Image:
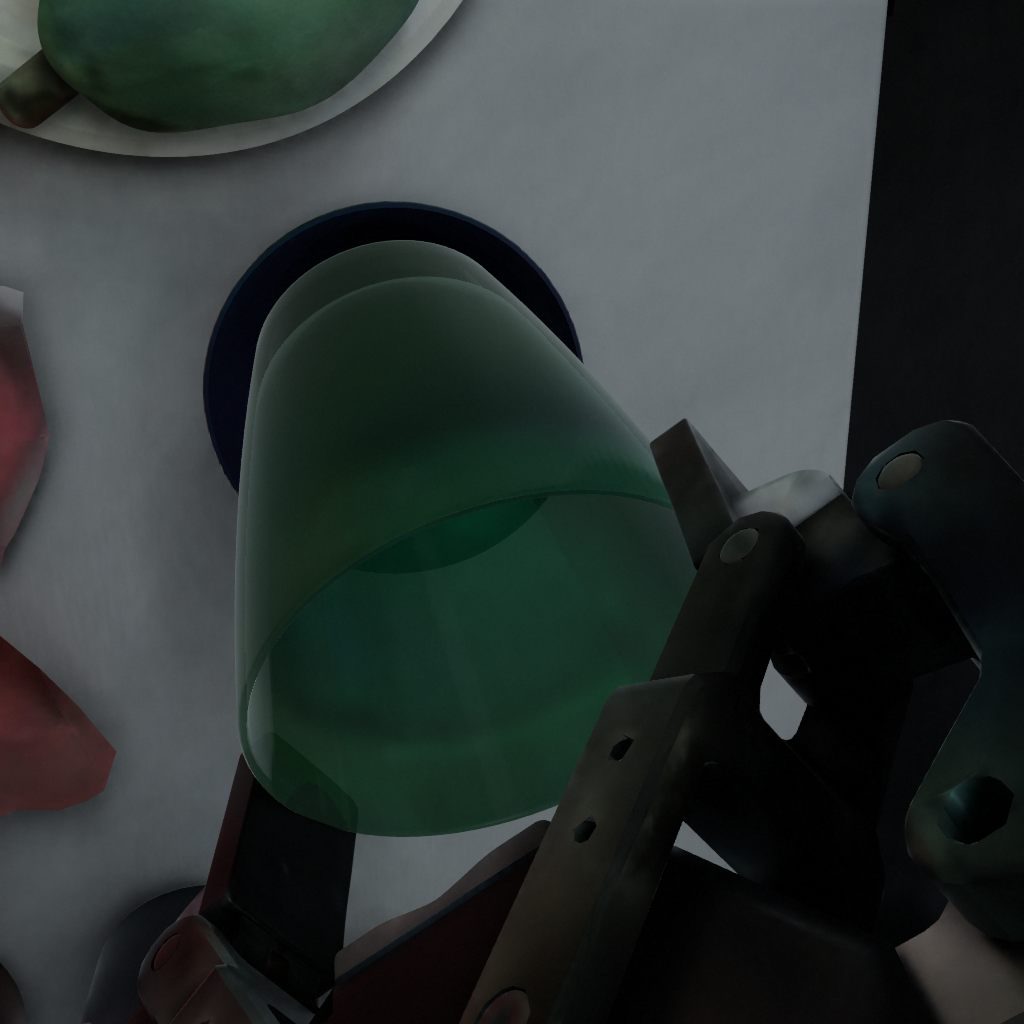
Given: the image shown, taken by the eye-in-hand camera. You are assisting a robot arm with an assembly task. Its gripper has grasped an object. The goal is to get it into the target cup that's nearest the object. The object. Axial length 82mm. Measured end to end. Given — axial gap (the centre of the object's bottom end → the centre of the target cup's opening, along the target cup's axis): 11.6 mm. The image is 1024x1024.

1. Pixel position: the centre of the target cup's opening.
(398, 396)

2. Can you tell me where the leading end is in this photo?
(386, 352)

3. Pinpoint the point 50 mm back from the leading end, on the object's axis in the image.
(456, 530)

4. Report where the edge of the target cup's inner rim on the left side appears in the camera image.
(210, 403)

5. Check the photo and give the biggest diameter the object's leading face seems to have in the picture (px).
264 px

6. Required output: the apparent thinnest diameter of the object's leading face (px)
209 px

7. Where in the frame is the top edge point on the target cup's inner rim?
(392, 207)

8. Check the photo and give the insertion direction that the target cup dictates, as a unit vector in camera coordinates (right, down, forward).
[-0.15, -0.34, 0.93]

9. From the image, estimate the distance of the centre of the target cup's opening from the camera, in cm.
25.2 cm

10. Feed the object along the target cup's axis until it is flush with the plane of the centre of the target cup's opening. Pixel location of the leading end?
(383, 339)

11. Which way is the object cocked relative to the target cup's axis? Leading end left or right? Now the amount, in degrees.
Left, 10 deg

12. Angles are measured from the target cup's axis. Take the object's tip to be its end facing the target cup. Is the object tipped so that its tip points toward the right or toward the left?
Its tip points toward the left.

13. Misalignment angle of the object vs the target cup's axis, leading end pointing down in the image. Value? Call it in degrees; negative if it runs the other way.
-24

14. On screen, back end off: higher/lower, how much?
Lower, 24°

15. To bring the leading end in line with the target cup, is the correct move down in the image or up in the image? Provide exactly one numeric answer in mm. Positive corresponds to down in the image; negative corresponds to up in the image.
12

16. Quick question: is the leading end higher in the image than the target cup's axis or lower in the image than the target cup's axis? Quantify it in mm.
Higher, 12 mm
